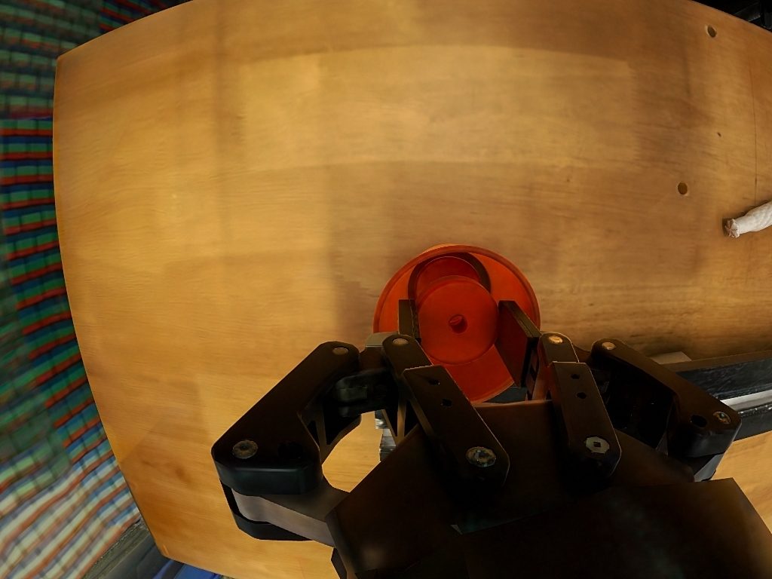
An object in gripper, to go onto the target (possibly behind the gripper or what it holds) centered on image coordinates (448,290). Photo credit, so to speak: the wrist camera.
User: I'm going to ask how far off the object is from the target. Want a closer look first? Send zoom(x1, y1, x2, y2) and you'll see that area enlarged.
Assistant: zoom(370, 210, 530, 370)
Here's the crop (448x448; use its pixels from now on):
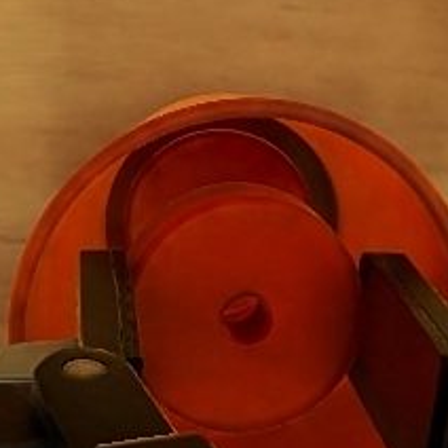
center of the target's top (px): x=219, y=224
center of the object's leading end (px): x=234, y=299
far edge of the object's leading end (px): x=250, y=410
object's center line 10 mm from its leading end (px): x=246, y=316
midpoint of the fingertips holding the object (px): x=238, y=308
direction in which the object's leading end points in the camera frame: [-0.01, -0.18, 0.98]
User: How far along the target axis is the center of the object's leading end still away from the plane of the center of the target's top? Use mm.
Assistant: Can't tell exactly from nearly end-on: roughly 37 to 59 mm. A look from the side would settle it.
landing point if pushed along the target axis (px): x=223, y=226
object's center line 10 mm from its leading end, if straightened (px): x=237, y=320
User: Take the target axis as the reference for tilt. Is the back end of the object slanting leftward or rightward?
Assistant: It slants rightward.
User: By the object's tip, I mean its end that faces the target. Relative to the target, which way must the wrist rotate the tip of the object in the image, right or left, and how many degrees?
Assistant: Right, 8 degrees
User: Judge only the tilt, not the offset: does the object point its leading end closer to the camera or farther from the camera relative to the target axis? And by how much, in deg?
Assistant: farther, 3°
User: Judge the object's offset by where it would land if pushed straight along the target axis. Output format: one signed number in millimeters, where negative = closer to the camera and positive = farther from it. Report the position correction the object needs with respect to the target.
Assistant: -1
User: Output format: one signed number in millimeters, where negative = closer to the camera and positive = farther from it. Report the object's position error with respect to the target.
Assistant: 1
